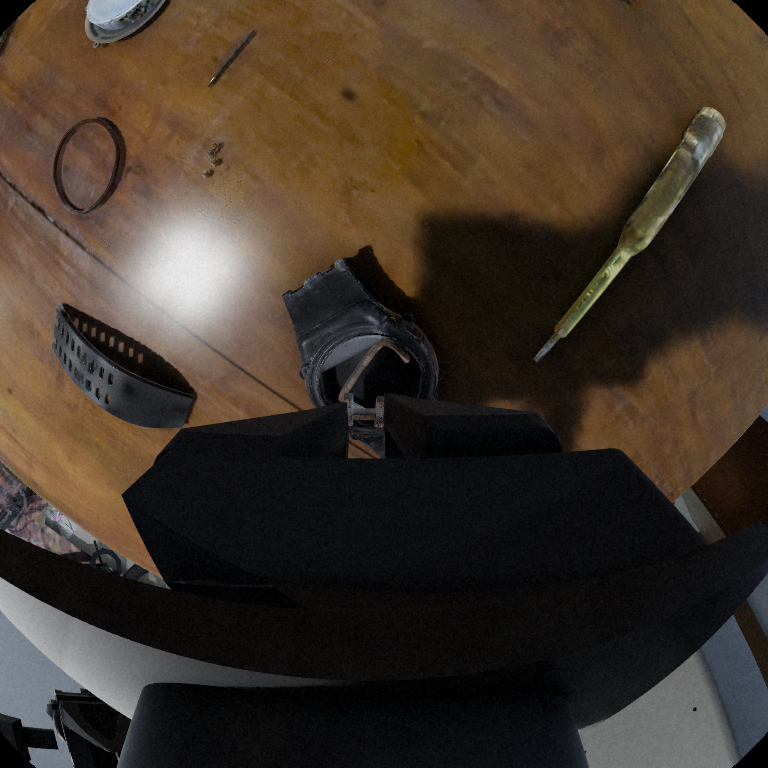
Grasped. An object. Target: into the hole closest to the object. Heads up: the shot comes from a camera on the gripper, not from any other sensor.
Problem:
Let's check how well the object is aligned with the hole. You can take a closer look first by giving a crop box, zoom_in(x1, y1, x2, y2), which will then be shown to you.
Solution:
zoom_in(230, 300, 430, 500)
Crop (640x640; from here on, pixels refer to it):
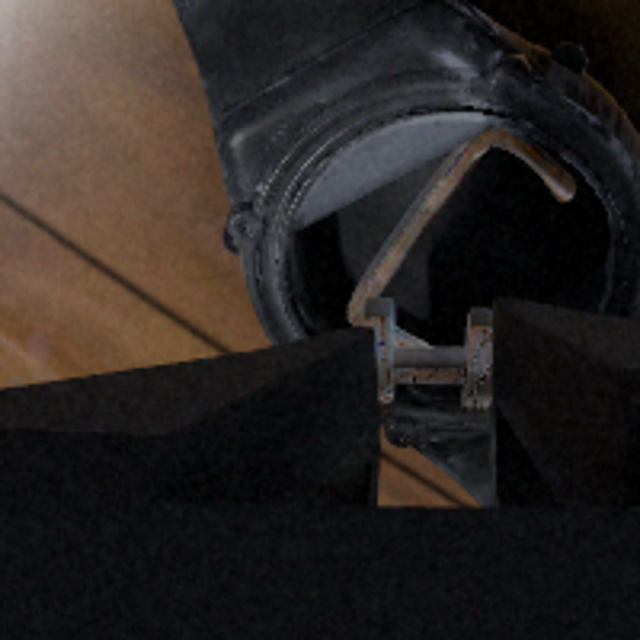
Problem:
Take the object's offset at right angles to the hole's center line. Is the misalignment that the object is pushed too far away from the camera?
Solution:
Yes
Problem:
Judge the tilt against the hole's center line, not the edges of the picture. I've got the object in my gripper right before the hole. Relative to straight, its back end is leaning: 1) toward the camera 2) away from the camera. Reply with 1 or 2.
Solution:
2
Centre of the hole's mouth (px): (451, 274)
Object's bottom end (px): (430, 346)
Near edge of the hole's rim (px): (456, 119)
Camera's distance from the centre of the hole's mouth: 12.3 cm
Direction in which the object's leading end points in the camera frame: [-0.03, -0.60, 0.80]
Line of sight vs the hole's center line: 30.1°
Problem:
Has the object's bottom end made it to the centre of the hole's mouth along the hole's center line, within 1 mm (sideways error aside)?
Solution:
No
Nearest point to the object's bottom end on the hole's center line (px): (451, 292)
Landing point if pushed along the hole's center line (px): (430, 327)
